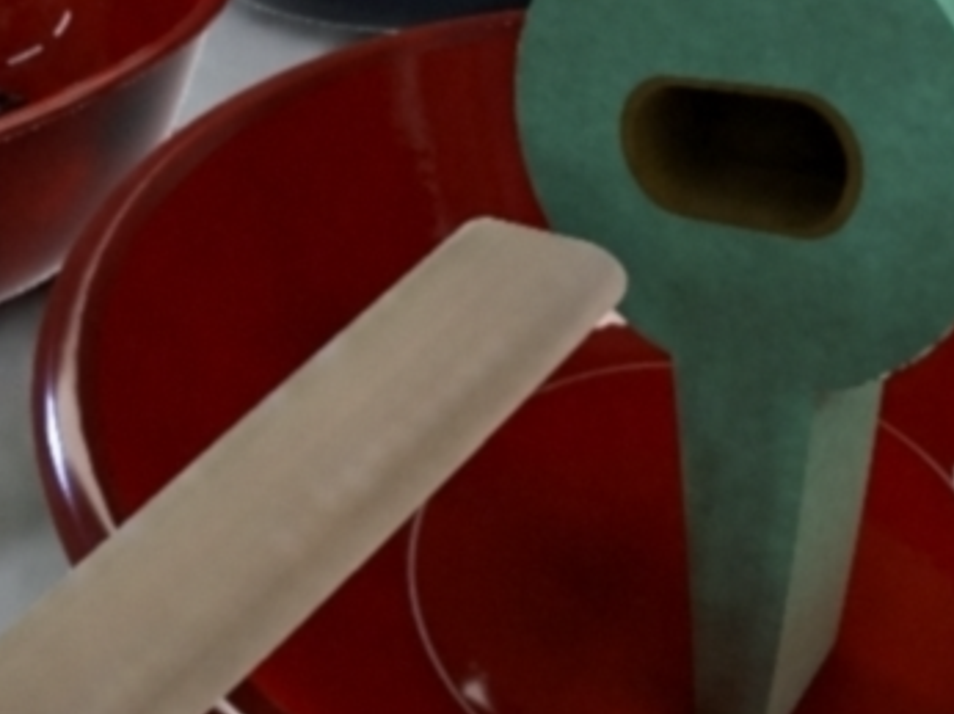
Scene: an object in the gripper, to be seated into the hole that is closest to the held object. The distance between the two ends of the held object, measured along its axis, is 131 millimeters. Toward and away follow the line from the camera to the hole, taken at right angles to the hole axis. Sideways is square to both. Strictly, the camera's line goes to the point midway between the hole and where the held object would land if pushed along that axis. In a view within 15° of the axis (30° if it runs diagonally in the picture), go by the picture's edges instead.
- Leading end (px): (550, 252)
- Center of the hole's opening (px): (735, 156)
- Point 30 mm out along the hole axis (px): (512, 340)
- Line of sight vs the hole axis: 33°
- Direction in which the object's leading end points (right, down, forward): [0.67, -0.58, 0.47]
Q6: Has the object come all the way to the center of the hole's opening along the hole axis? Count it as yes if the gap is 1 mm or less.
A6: No
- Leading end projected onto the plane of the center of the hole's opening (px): (702, 137)
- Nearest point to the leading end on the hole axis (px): (589, 278)
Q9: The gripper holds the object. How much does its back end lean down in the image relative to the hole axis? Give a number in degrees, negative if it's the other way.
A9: +5
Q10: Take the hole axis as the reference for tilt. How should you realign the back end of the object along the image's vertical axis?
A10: Tilt it up
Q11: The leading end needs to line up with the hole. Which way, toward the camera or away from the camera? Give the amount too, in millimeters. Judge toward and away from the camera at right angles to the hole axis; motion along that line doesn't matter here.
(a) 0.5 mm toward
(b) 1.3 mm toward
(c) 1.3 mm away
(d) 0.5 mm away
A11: b
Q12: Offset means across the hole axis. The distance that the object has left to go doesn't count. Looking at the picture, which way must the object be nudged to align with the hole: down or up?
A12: Down
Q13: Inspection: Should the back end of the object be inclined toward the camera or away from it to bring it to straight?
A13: The back end should be inclined 9° toward the camera.
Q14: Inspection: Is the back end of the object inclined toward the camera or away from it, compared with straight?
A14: The back end is inclined 9° away from the camera.
